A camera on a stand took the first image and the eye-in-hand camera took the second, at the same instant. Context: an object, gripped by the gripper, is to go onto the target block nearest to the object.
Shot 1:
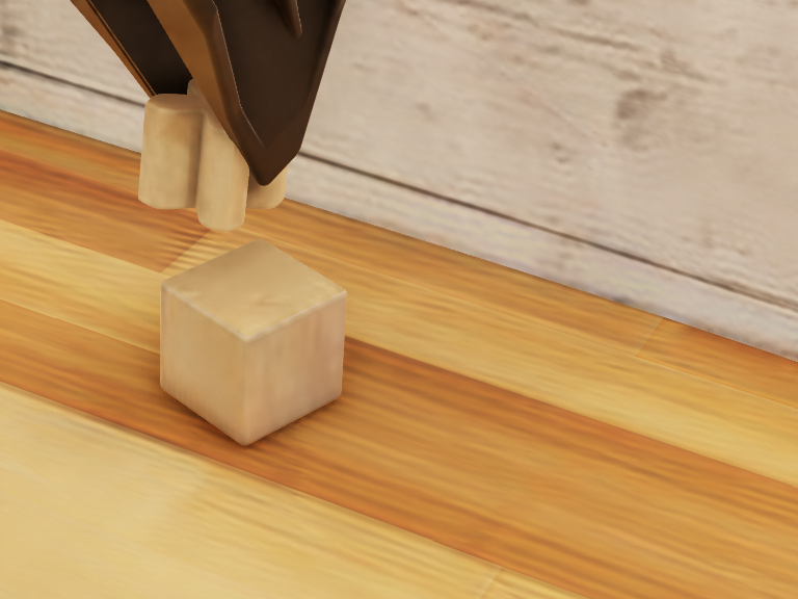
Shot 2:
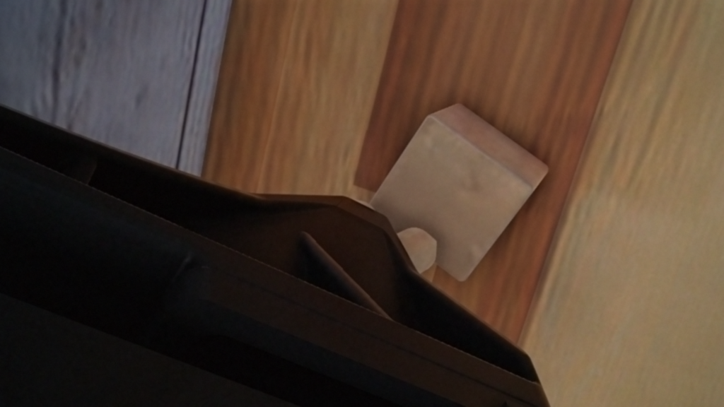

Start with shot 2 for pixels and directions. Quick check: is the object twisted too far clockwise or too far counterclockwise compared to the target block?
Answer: counterclockwise

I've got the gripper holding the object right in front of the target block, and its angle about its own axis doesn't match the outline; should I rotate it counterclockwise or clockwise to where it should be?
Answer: Rotate it 16° clockwise.

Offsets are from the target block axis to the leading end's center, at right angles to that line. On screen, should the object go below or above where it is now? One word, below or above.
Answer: above

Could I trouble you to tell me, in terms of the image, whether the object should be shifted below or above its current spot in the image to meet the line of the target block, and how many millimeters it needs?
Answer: Above, 14 mm

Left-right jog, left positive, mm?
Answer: -13 mm

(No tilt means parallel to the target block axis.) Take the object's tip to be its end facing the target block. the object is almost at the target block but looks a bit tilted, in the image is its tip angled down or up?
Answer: its tip is angled down.

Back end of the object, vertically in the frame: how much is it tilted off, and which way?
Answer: 2°, up

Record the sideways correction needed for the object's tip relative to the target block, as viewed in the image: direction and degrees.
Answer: Left, 6°
